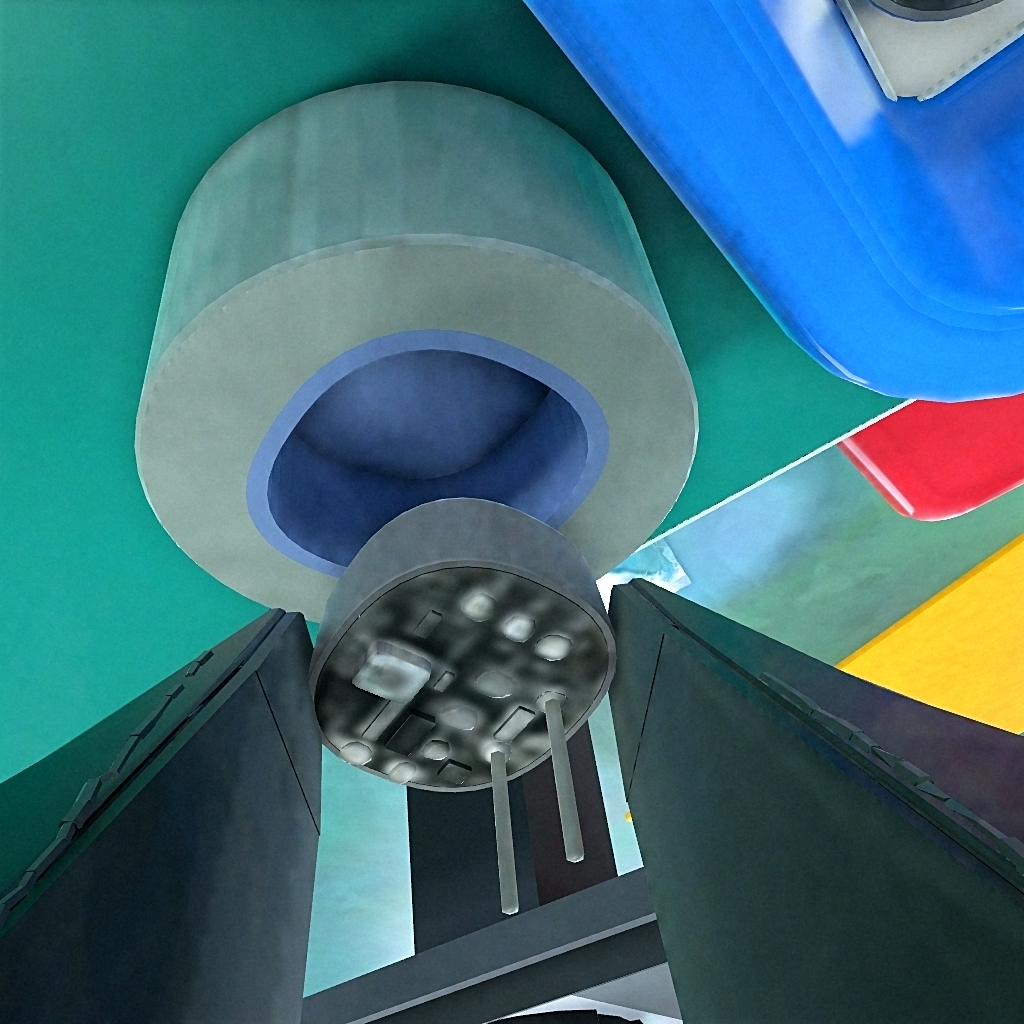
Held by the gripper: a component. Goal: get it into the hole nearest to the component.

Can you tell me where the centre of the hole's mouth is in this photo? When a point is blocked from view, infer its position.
[428, 480]

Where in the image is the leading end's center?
[457, 609]

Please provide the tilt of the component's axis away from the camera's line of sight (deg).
41

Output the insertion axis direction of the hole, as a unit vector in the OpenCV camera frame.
[-0.12, -0.75, 0.65]

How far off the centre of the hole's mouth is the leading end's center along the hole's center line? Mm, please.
6.1 mm

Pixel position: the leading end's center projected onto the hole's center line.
[432, 531]

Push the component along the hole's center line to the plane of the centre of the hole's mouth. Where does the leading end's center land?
[452, 559]

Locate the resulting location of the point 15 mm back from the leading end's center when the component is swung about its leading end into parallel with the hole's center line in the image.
[471, 753]

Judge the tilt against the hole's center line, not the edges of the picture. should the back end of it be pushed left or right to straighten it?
right

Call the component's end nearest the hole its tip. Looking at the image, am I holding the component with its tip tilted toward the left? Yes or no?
No

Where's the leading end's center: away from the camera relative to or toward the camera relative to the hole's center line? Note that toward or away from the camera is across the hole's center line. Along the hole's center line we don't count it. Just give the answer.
away

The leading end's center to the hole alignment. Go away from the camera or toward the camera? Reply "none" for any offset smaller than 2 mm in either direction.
toward

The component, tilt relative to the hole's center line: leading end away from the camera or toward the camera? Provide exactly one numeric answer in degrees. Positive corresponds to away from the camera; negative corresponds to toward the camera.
14
